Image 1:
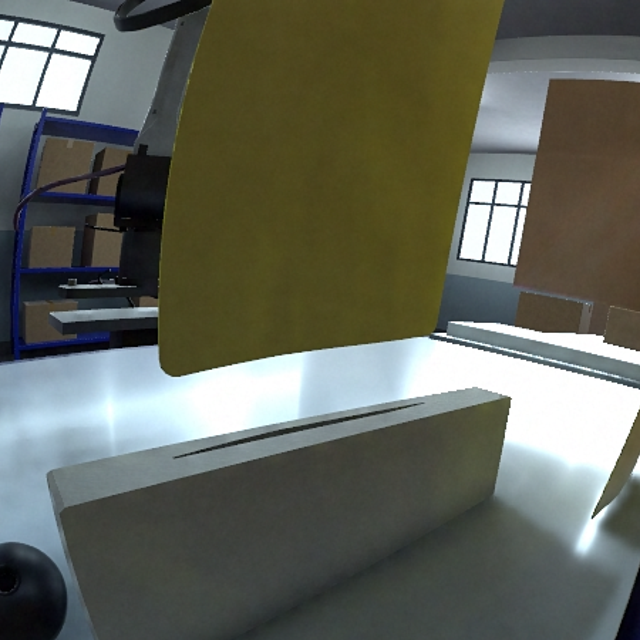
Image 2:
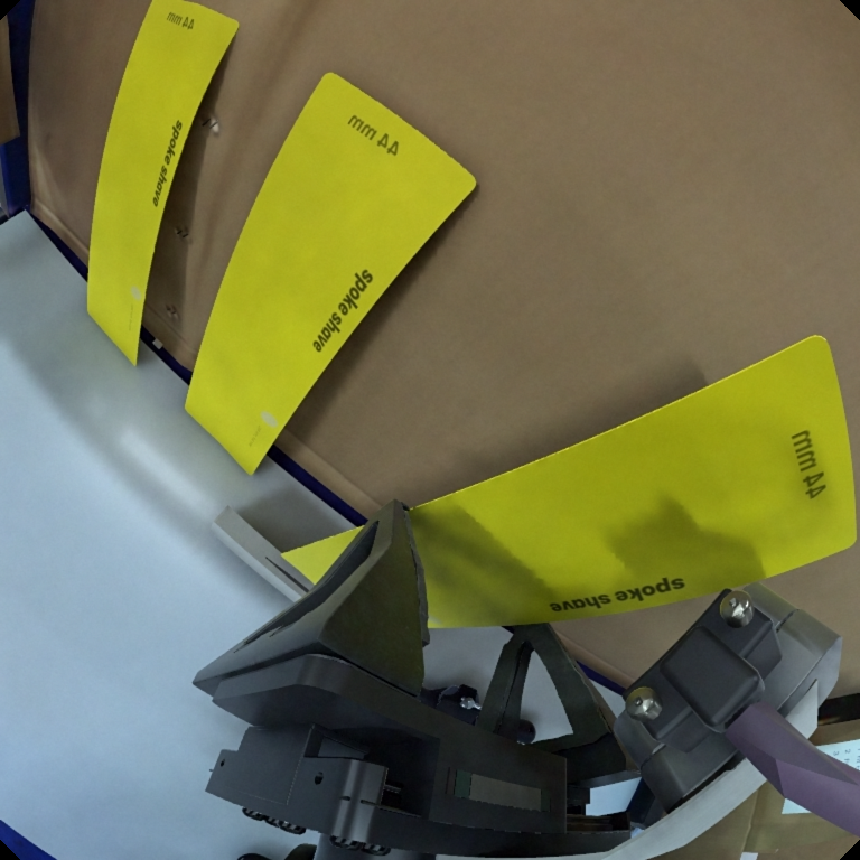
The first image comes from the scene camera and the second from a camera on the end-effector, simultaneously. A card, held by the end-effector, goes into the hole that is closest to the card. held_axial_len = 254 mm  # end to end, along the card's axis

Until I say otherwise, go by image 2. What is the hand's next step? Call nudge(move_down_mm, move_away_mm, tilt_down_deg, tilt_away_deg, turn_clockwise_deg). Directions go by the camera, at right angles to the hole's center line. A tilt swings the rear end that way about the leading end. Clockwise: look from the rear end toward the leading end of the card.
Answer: nudge(-0.1, -4.2, 0, -6, 0)
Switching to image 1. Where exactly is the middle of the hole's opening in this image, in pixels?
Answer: (324, 423)
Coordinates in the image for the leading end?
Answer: (327, 349)
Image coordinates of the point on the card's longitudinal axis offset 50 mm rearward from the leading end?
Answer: (365, 111)
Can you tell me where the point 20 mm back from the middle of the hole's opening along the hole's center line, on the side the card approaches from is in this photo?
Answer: (331, 336)
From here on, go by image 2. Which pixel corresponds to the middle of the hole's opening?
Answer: (310, 594)
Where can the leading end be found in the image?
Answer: (325, 593)
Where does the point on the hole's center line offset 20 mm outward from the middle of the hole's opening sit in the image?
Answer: (320, 593)
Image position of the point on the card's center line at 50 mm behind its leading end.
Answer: (366, 589)
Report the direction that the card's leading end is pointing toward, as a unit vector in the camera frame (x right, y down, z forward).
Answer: [-0.63, 0.37, 0.69]
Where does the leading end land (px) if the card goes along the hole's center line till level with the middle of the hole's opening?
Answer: (316, 594)
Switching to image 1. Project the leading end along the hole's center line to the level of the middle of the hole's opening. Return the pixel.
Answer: (320, 428)
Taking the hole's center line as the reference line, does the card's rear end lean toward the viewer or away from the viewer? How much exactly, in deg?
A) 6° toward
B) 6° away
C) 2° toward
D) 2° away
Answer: A
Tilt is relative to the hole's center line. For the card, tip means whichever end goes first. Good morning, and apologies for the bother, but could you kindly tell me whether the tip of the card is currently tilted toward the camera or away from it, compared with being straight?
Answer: Away
